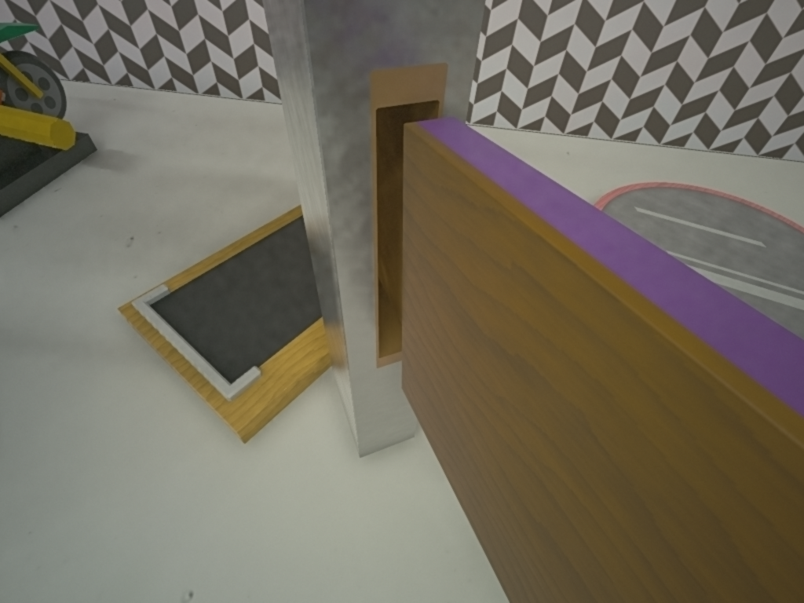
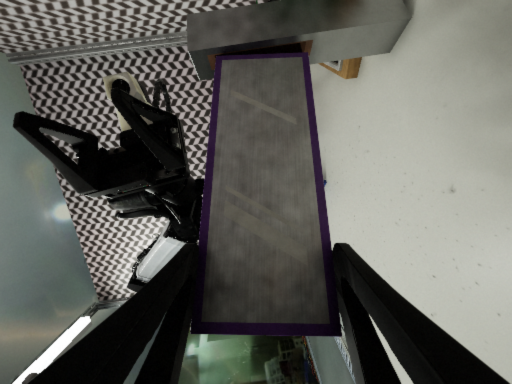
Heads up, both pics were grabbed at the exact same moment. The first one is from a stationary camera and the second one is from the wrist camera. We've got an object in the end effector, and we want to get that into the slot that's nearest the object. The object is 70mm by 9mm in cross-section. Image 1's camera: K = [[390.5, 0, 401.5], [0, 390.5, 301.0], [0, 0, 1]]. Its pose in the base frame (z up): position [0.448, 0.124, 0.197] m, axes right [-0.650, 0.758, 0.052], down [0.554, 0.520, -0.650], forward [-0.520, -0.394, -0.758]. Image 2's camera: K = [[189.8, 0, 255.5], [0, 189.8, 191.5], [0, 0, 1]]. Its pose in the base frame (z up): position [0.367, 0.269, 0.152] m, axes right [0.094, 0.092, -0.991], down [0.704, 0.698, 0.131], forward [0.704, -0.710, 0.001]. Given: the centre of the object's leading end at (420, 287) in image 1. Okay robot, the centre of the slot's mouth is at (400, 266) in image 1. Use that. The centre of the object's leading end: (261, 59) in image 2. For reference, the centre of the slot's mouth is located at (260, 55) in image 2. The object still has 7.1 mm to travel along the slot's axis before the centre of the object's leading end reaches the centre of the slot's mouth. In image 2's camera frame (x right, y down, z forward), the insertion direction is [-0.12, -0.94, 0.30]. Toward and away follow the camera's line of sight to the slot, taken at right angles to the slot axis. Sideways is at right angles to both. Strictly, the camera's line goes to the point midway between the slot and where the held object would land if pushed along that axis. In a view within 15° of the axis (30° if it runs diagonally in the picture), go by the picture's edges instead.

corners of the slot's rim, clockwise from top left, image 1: (375, 108), (439, 99), (413, 347), (378, 358)
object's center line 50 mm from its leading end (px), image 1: (580, 514)
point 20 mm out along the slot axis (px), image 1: (437, 334)
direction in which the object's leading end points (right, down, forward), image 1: [-0.39, -0.63, 0.68]
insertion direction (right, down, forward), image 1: [-0.37, -0.72, 0.59]
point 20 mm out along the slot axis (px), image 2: (263, 74)
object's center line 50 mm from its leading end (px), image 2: (262, 111)
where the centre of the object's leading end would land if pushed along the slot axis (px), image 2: (260, 53)
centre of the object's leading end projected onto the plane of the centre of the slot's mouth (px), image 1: (408, 265)
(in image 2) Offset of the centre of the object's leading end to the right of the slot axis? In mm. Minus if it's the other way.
+0.6
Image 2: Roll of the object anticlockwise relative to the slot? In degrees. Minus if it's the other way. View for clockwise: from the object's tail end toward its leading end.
-1
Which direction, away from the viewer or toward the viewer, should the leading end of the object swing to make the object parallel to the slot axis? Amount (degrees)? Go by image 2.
toward, 2°
